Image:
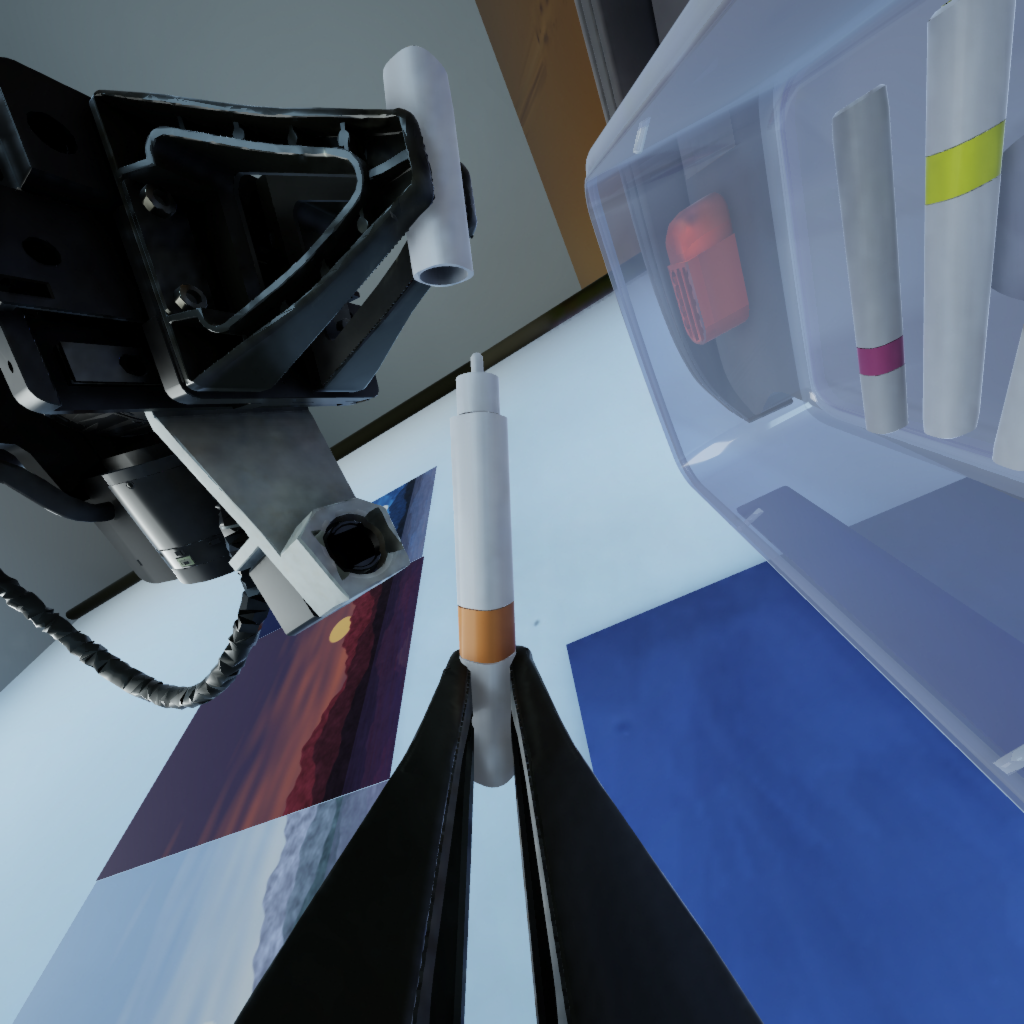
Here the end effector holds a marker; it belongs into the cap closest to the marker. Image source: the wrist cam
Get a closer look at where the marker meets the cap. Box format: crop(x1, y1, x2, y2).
crop(270, 210, 620, 560)
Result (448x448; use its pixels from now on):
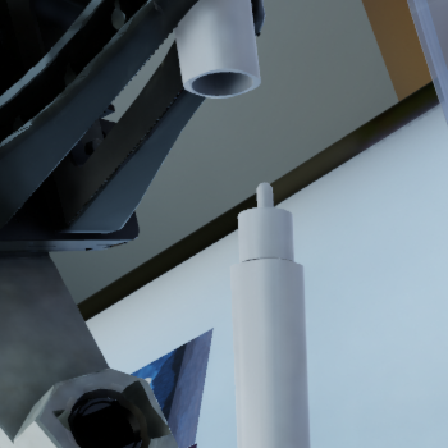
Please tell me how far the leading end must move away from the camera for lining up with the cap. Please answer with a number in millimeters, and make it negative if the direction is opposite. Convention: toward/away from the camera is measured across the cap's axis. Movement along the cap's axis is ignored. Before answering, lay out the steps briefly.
Leading end at (264, 183), cap at (222, 84)
Gap along the axis ≈ 17.3 mm
Pushed straight in, it lands at (251, 79)
Its miss has a component of 2.8 px towards the camera
Scale that way ≈ 2.18 px/mm
Offset = 2.8 / 2.18 = 1.3 mm
=> 1.3
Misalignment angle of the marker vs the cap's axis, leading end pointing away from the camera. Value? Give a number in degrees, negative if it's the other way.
12
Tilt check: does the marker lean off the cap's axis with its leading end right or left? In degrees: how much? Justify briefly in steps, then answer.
Leading end at (264, 183)
30 mm back along its center line: (270, 343)
If it were straight, that would be at (284, 340)
The difference has a component of 14.4 px left
At about 5.1 px/mm, that's 14.4 / 5.1 = 2.8 mm
Its rear end leans asin(2.8 / 30) = 5° that way, so its leading end points right
=> 5° right
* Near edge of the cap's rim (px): (220, 71)
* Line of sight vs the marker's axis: 68°
